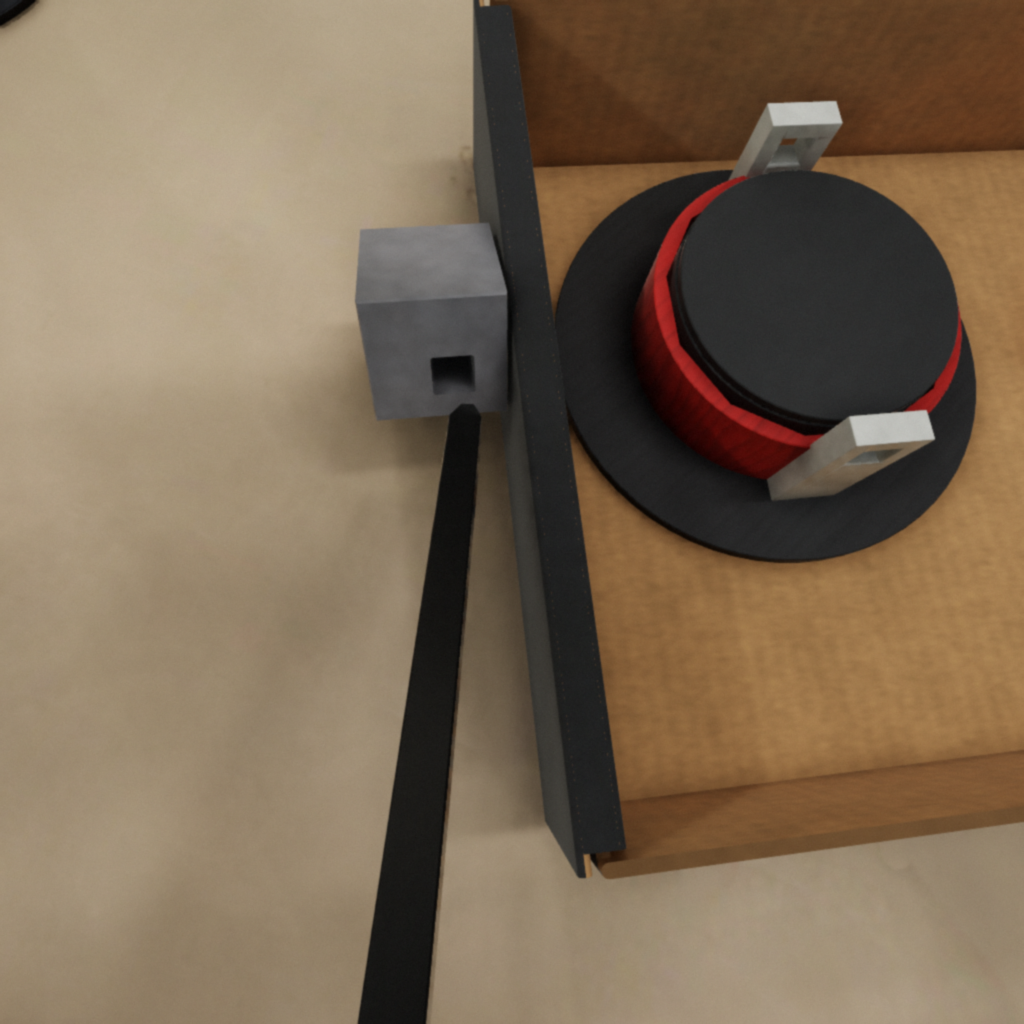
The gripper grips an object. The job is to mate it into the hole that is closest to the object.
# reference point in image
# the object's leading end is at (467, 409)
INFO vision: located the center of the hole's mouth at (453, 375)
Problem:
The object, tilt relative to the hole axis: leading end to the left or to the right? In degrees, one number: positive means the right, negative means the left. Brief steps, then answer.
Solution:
Leading end at (467, 409)
50 mm back along its center line: (443, 611)
If it were straight, that would be at (496, 615)
The difference has a component of 51.5 px to the left
At about 7.05 px/mm, that's 51.5 / 7.05 = 7.3 mm
Its back end leans asin(7.3 / 50) = 8° that way, so its leading end points to the right
Answer: 8
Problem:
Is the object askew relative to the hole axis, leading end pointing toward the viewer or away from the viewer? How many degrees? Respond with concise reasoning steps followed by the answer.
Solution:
If it were straight, the object would be seen about 36° from end-on
It's seen about 35° from end-on
Its back end leans 36 - 35 = 1° toward the viewer, so its leading end points away from the viewer
Answer: 1 deg away
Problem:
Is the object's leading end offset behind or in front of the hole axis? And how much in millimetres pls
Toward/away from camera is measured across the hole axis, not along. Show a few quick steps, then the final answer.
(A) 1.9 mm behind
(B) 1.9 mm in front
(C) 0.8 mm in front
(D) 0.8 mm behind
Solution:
Leading end at (467, 409), hole at (453, 375)
Gap along the axis ≈ 15.3 mm
Pushed straight in, it lands at (461, 366)
Its miss has a component of 7.6 px toward the viewer
Scale that way ≈ 4.05 px/mm
Offset = 7.6 / 4.05 = 1.9 mm
Answer: B
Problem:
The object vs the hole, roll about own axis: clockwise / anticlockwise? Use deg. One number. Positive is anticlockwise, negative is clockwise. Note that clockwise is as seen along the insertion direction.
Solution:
-2
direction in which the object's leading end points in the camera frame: [0.02, -0.68, 0.73]
